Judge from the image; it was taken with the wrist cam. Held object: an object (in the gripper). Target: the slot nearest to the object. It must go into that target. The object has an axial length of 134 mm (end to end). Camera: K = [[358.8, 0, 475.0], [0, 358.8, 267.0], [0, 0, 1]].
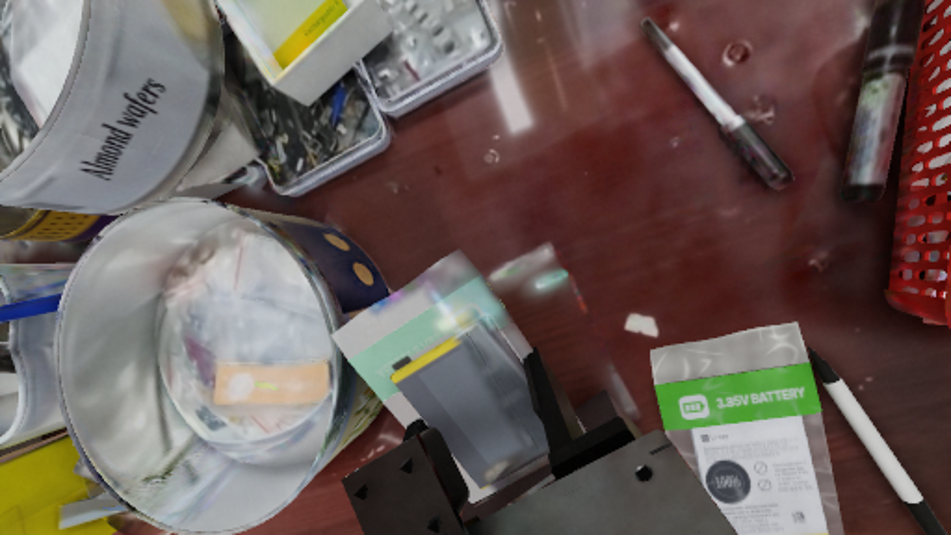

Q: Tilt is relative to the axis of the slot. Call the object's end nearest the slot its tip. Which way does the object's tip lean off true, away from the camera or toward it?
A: Away
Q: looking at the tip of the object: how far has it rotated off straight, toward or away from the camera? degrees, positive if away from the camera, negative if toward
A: +17°
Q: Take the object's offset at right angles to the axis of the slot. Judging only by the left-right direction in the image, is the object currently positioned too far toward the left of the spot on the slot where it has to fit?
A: No
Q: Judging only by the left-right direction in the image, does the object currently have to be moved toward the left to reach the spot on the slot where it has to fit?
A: Yes
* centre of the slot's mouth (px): (527, 494)
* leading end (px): (531, 473)
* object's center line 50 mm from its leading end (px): (482, 411)
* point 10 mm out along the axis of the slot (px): (516, 479)
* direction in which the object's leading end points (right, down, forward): [0.57, 0.80, 0.19]
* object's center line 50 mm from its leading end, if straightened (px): (477, 404)
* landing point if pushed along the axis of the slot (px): (538, 482)
